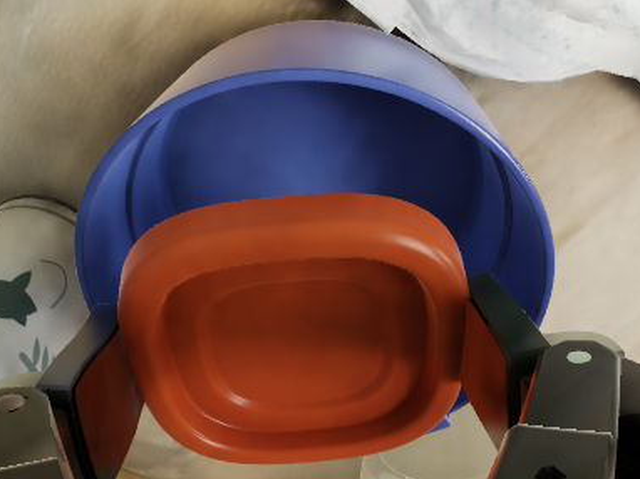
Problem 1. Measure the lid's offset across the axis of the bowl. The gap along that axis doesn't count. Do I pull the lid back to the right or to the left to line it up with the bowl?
right
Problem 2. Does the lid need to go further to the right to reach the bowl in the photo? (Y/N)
Y
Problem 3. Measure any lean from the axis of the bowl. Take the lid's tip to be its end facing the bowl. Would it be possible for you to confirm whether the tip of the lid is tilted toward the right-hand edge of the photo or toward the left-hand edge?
It is tilted toward the left-hand edge.
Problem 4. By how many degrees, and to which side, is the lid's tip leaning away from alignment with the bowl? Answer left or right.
6 degrees, left
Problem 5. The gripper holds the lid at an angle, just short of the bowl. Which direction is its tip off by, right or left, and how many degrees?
Left, 6 degrees
